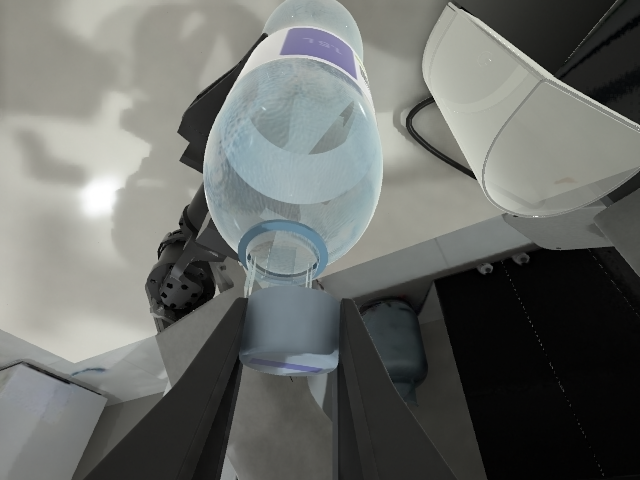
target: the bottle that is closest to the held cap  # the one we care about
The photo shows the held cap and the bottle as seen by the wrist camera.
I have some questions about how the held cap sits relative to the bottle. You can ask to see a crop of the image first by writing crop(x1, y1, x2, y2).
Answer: crop(200, 200, 400, 400)
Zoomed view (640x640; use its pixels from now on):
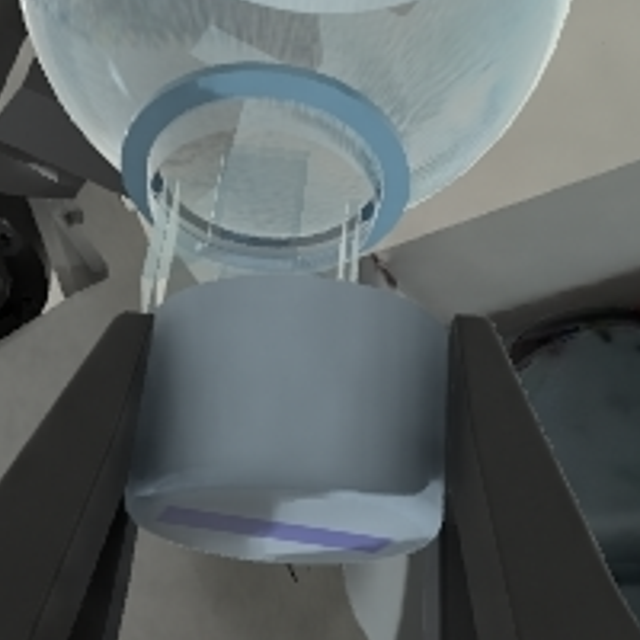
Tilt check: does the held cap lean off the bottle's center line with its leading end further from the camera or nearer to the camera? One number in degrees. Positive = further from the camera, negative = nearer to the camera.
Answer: -12
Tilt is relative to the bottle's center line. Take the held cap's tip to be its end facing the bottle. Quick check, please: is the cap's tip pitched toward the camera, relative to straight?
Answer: Yes
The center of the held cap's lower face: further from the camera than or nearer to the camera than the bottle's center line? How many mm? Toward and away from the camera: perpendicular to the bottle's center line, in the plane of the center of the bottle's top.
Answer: nearer, 4.5 mm
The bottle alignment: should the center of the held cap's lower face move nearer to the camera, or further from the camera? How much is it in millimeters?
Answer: further, 4.5 mm
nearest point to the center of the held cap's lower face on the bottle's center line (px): [240, 362]
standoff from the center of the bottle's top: 5.7 mm
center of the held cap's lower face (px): [300, 342]
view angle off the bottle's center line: 54°
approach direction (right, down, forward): [0.03, -0.69, 0.72]
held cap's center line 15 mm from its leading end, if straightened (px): [286, 487]
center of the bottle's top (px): [247, 315]
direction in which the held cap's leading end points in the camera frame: [0.04, -0.83, 0.56]
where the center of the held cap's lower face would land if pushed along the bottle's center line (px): [305, 294]
